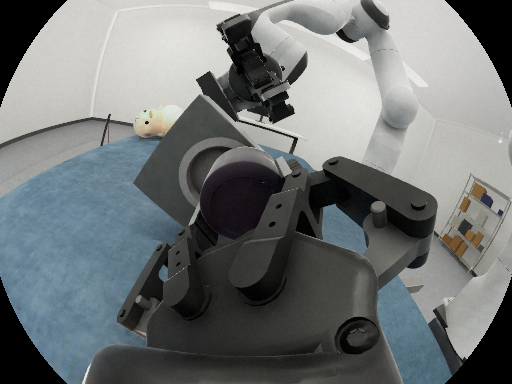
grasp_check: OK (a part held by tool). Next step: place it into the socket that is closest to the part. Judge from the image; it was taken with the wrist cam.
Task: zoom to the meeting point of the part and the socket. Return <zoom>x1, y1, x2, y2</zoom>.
<zoom>140, 40, 370, 270</zoom>
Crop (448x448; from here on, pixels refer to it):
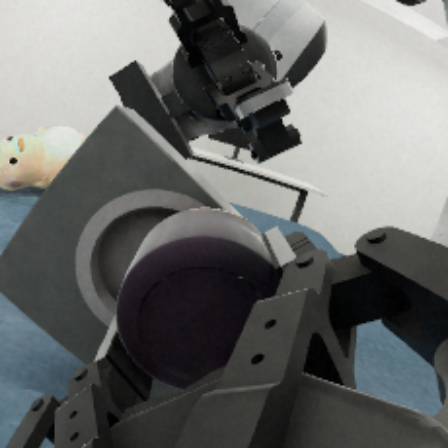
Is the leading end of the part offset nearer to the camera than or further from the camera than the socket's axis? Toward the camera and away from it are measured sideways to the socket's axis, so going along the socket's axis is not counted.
nearer
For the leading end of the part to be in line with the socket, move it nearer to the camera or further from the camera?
further
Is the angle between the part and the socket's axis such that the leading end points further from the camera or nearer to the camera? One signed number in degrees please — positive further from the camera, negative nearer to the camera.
0
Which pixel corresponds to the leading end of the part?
[206, 275]
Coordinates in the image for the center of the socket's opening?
[155, 273]
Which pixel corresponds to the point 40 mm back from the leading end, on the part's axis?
[204, 324]
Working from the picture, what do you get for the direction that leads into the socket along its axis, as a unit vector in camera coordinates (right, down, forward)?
[-0.03, -0.43, 0.90]
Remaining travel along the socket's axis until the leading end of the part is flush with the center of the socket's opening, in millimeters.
9 mm
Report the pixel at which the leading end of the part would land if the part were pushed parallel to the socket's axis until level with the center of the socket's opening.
[206, 267]
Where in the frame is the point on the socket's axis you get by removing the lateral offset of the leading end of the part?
[152, 281]
